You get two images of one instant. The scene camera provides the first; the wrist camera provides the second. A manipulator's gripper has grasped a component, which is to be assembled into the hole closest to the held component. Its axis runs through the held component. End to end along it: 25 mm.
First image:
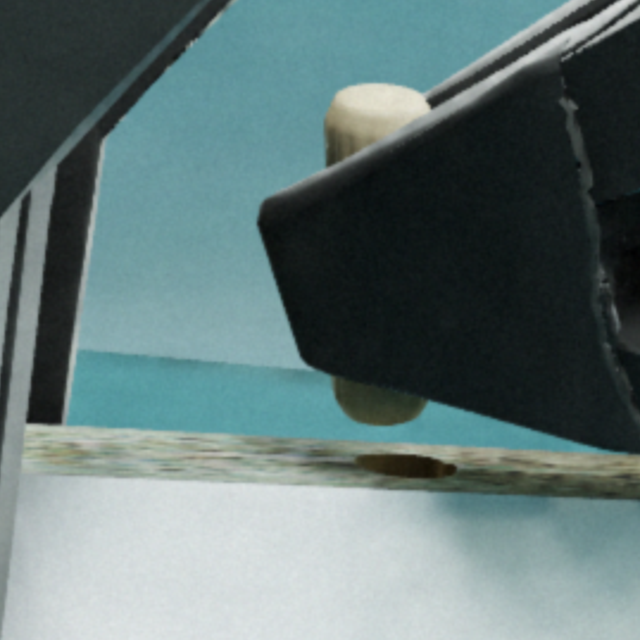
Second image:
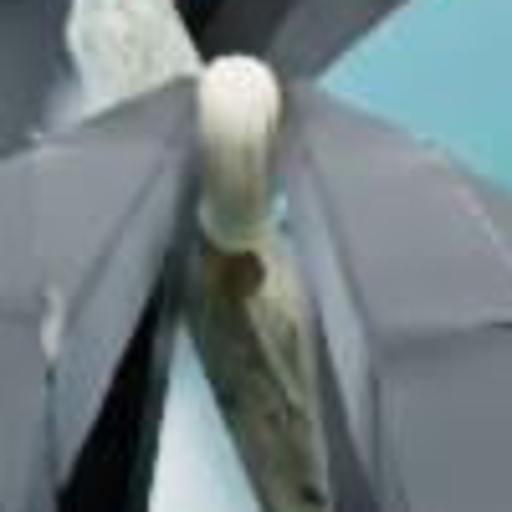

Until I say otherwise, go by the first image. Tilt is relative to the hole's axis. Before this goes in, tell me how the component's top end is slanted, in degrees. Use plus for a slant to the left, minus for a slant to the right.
+3°
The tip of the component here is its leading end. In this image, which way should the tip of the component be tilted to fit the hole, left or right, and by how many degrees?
Left, 3 degrees
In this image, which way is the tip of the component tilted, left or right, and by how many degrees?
Right, 3 degrees
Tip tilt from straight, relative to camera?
16° away from the camera.
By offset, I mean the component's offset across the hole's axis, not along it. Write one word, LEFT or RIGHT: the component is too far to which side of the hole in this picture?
LEFT
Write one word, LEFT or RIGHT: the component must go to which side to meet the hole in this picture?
RIGHT
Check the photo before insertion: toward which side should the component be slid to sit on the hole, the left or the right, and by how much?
The right, 2.0 mm
